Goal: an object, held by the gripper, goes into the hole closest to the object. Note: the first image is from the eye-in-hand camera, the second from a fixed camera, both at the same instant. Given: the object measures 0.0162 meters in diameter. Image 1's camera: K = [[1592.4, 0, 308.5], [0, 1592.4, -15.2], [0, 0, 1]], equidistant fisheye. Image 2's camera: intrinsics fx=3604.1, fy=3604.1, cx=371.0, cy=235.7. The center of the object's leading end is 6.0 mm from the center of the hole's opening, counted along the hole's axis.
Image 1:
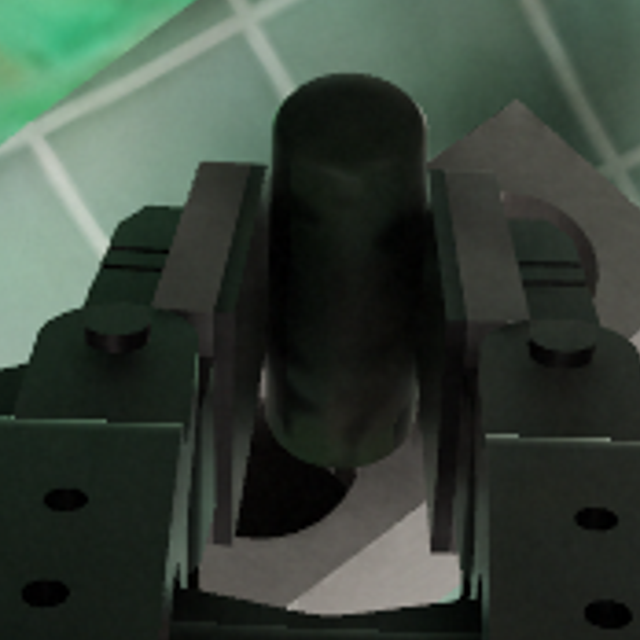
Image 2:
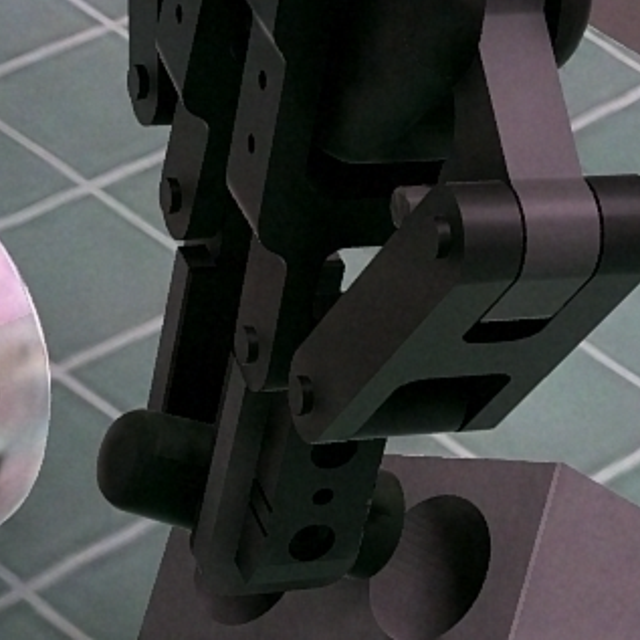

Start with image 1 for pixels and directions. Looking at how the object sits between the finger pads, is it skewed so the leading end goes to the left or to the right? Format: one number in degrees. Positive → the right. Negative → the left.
0

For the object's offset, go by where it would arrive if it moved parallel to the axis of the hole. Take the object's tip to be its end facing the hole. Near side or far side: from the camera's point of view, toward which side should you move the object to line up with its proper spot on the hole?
Near side

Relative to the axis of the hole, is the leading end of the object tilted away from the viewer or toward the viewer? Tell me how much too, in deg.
Toward, 12 degrees

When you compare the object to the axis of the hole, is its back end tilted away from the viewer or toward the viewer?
Away

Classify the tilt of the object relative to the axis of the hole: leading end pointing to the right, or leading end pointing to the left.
Left

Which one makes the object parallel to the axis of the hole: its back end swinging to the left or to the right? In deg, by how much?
Left, 3 degrees
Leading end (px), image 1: (340, 408)
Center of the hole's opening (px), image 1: (261, 447)
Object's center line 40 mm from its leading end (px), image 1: (348, 134)
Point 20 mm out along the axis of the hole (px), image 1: (251, 364)
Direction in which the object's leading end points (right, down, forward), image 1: [0.00, 0.80, 0.60]
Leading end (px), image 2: (368, 523)
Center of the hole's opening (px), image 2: (429, 568)
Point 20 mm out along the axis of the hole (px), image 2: (336, 519)
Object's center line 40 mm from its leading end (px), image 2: (136, 459)
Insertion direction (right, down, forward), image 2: [0.65, 0.40, 0.65]
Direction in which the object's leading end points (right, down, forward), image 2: [0.78, 0.26, 0.57]
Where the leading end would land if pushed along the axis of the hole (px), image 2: (396, 538)
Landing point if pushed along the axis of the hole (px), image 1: (341, 432)

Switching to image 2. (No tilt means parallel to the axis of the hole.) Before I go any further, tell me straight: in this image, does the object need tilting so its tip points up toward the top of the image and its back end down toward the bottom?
No

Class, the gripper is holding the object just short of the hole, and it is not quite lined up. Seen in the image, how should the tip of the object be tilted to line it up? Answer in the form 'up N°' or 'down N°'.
down 10°
